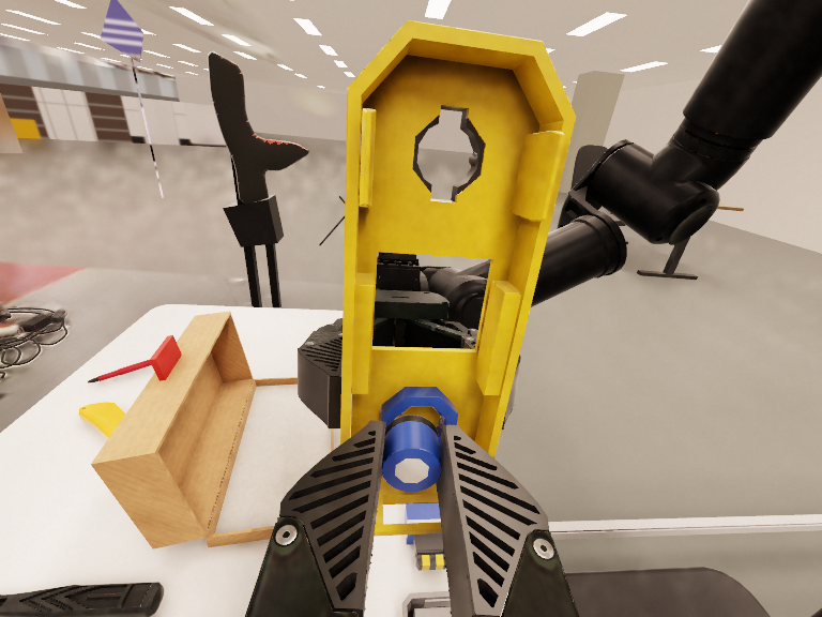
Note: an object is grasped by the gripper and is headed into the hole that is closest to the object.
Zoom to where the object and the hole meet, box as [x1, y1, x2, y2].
[300, 350, 460, 510]
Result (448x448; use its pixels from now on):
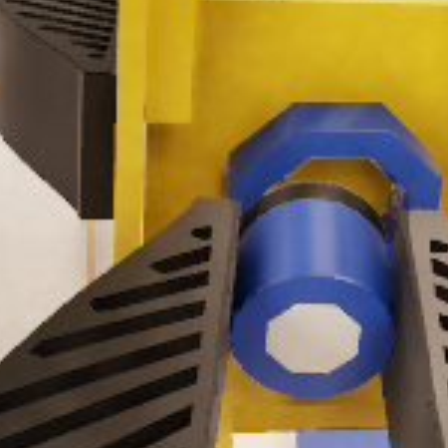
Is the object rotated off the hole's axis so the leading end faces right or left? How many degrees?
6° right
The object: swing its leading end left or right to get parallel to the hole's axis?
left
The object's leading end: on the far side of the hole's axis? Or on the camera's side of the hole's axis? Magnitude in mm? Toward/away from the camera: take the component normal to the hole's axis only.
12.9 mm to the camera's side
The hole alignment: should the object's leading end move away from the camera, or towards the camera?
away
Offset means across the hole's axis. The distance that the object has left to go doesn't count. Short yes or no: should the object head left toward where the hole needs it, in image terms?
No
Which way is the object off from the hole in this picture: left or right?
left
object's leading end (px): (310, 230)
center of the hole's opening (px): (333, 219)
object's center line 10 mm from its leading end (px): (311, 282)
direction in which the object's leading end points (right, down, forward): [-0.02, -0.39, 0.92]
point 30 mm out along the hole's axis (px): (361, 368)
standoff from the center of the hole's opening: 15.7 mm
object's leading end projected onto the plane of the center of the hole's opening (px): (299, 162)
